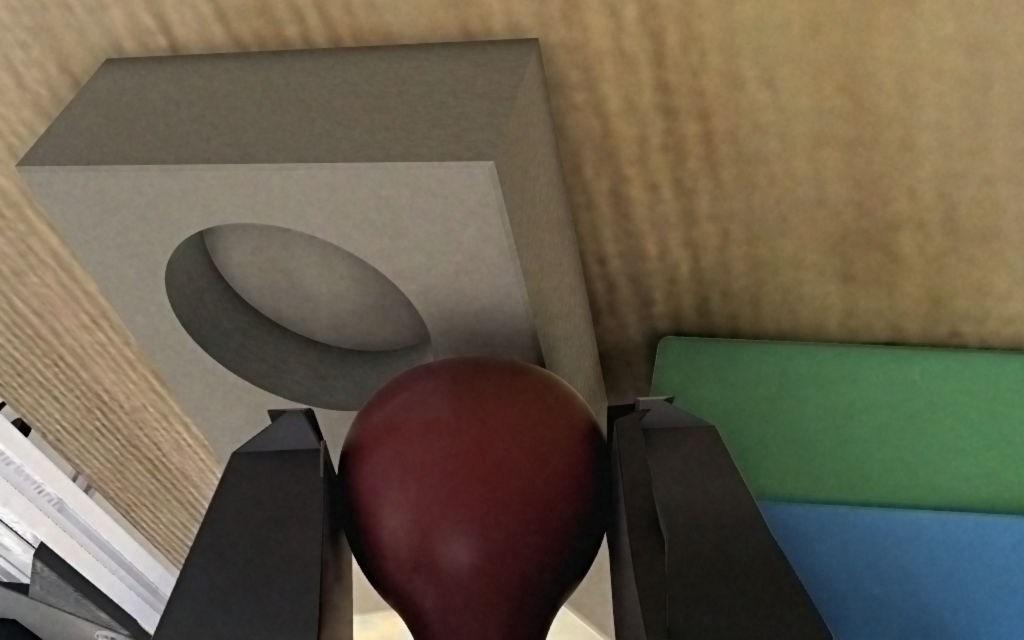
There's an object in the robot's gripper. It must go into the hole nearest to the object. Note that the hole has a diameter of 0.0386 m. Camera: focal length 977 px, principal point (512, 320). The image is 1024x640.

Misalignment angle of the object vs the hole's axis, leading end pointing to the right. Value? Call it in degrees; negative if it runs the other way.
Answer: -16

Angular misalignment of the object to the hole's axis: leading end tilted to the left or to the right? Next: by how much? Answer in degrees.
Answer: left, 16°

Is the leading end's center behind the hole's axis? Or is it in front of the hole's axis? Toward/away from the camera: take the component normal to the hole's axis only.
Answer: in front

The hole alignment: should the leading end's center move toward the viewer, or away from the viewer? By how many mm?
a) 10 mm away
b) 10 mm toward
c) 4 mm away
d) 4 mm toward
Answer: a

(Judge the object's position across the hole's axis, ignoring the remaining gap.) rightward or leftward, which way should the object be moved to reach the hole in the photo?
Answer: leftward

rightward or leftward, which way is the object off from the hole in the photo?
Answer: rightward
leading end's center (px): (473, 421)
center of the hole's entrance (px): (298, 326)
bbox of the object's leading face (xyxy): [356, 350, 589, 479]
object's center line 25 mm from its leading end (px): (480, 612)
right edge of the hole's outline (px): (428, 376)
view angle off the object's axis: 57°
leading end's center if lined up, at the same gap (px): (268, 390)
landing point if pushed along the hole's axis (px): (494, 353)
